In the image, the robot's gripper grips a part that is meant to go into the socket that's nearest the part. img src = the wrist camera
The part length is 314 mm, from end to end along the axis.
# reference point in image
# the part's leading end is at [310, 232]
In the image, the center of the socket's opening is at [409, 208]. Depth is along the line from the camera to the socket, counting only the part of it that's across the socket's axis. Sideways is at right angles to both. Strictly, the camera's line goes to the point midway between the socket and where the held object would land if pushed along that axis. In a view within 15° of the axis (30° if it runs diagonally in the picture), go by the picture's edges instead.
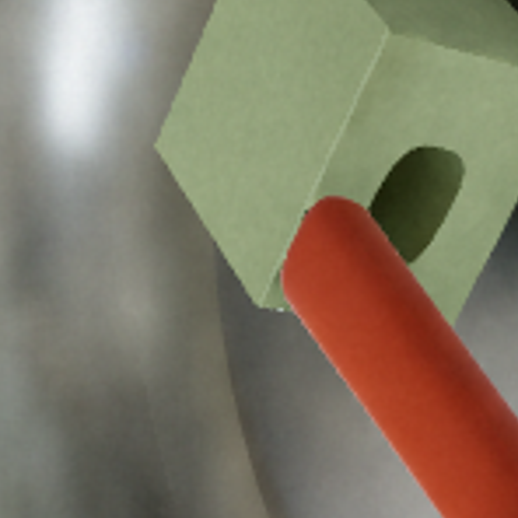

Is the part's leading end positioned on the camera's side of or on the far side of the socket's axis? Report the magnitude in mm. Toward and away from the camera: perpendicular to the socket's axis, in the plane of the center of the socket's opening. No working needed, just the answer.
camera's side, 19.7 mm
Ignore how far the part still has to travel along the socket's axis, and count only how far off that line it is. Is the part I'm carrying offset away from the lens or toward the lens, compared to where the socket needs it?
It's offset toward the lens.
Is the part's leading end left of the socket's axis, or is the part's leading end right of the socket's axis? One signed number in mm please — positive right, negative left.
-13.3
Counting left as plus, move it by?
-13.3 mm
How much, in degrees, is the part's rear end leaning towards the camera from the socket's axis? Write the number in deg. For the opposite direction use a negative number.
1
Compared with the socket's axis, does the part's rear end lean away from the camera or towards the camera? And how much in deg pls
towards, 1 degree
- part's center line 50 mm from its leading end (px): [468, 452]
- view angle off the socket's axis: 42 degrees
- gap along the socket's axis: 14.4 mm
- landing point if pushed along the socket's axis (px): [271, 177]
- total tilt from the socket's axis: 1 degree
